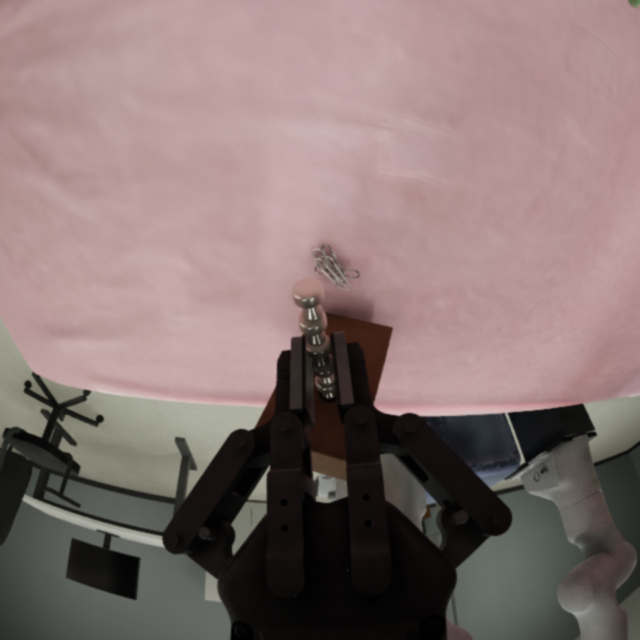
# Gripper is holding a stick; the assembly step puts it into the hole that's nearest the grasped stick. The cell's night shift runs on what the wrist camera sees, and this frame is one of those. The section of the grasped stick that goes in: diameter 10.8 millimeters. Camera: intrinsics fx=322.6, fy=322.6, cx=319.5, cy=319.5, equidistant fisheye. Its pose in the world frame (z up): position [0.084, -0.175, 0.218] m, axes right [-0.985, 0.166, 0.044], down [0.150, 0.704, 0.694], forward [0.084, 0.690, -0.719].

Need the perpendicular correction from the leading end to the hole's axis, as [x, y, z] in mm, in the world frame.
[-0.8, 0.1, -4.3]

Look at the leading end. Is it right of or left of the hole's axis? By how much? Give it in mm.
left, 0.5 mm

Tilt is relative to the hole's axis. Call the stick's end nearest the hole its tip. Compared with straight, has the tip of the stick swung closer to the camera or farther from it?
farther

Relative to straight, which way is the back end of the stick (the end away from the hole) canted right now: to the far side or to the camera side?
Camera side

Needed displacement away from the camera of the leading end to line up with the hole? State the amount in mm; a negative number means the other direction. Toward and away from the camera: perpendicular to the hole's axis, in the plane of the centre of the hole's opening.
4.4

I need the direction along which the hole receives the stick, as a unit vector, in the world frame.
[0.16, 0.99, 0.00]

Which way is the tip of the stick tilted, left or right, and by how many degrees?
Right, 7 degrees

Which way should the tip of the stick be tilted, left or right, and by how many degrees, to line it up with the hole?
Left, 7 degrees
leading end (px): (329, 393)
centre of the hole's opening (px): (330, 391)
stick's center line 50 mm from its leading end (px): (316, 341)
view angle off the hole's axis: 33°
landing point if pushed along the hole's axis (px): (329, 398)
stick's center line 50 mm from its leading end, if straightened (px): (331, 332)
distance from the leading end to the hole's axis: 4.4 mm
